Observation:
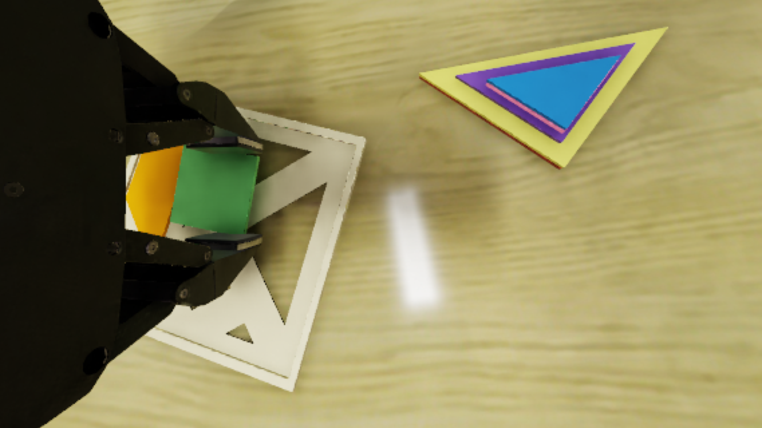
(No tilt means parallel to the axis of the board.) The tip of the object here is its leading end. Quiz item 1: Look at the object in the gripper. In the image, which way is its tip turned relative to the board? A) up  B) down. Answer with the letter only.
A
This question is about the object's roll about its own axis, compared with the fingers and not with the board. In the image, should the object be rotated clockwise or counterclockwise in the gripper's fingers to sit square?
counterclockwise
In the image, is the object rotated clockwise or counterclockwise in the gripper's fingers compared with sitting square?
clockwise
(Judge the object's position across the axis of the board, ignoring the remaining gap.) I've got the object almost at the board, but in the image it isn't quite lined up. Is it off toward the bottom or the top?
top
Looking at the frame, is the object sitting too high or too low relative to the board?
Too high
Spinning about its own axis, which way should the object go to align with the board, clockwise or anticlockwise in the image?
It should go clockwise.
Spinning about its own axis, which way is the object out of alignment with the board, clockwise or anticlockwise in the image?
It's out anticlockwise.
